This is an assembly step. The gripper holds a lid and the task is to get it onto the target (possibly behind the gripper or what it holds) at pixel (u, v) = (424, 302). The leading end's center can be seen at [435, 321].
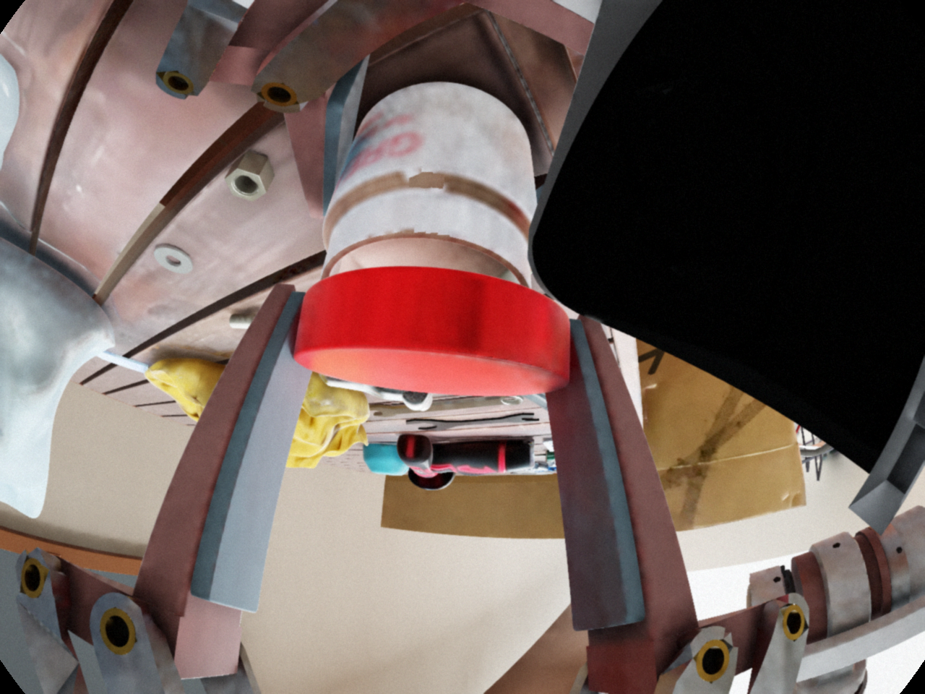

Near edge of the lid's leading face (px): [443, 266]
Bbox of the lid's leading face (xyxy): [304, 265, 569, 351]
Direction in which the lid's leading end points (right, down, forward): [0.07, -0.97, 0.23]
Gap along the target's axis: 8.6 mm
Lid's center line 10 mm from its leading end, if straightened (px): [432, 365]
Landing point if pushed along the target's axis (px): [438, 287]
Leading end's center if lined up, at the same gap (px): [421, 335]
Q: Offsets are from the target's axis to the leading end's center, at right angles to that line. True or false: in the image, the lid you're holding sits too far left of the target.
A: False
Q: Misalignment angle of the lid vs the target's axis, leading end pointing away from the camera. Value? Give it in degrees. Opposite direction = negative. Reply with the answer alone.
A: -11
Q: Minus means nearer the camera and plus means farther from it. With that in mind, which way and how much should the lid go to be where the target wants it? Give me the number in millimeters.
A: +7.4 mm
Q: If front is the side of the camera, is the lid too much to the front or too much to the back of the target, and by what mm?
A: Too much to the front, 7.4 mm.
